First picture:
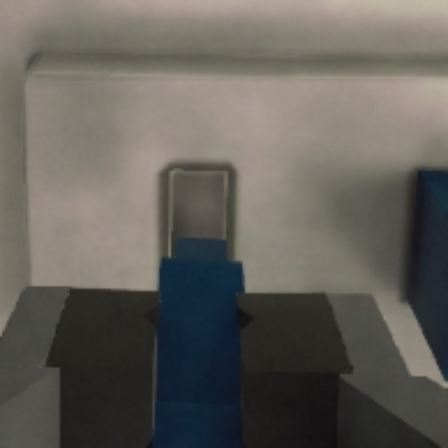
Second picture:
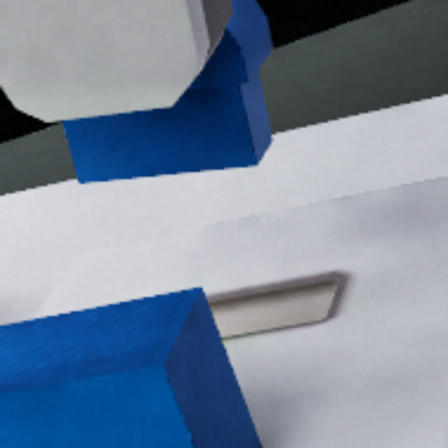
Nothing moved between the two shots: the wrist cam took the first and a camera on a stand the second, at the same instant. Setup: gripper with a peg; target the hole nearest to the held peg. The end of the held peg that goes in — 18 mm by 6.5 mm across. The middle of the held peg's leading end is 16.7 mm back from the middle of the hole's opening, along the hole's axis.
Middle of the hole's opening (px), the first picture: (198, 234)
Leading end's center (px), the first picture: (200, 305)
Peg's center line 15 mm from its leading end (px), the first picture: (200, 378)
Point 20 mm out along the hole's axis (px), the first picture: (200, 322)
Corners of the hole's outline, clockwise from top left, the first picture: (169, 170), (229, 171), (226, 295), (168, 294)
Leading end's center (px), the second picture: (175, 162)
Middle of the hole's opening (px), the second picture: (232, 314)
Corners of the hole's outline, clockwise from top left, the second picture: (149, 311), (339, 276), (324, 318), (126, 352)
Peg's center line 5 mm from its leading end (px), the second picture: (163, 114)
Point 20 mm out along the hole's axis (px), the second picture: (164, 131)
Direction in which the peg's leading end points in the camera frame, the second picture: [0.26, 0.93, 0.26]
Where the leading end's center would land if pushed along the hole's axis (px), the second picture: (231, 315)
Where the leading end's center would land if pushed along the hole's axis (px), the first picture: (199, 234)
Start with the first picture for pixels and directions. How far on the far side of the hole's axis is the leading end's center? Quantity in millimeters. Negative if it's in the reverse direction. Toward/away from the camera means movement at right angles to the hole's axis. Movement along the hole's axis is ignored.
0.0
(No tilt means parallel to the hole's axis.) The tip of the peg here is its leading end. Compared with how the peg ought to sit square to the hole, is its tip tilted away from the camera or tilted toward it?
Away from the camera
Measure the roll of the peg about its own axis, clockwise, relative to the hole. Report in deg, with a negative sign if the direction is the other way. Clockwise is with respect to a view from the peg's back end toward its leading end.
0
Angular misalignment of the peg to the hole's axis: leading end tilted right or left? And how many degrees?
1 degree right
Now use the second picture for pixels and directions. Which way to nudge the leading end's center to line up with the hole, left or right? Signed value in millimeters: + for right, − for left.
0.1
